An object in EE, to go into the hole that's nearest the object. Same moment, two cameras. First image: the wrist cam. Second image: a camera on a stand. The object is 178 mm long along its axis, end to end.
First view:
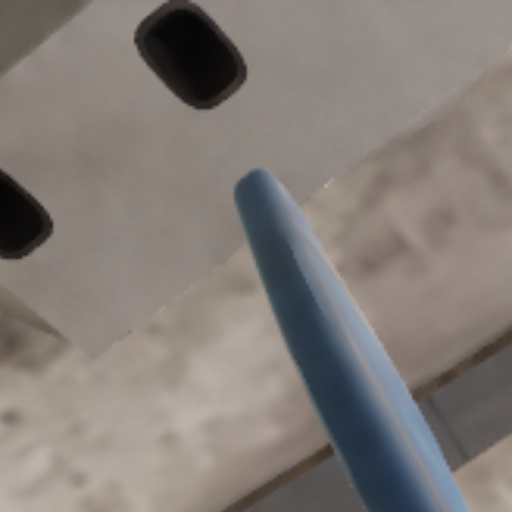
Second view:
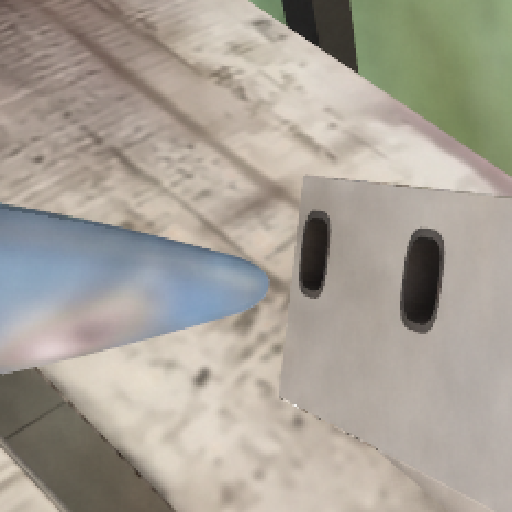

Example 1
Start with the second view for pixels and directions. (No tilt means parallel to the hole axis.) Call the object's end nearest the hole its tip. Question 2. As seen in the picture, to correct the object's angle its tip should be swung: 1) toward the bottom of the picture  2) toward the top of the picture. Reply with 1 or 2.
1

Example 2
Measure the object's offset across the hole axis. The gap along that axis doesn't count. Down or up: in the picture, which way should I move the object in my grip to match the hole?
up
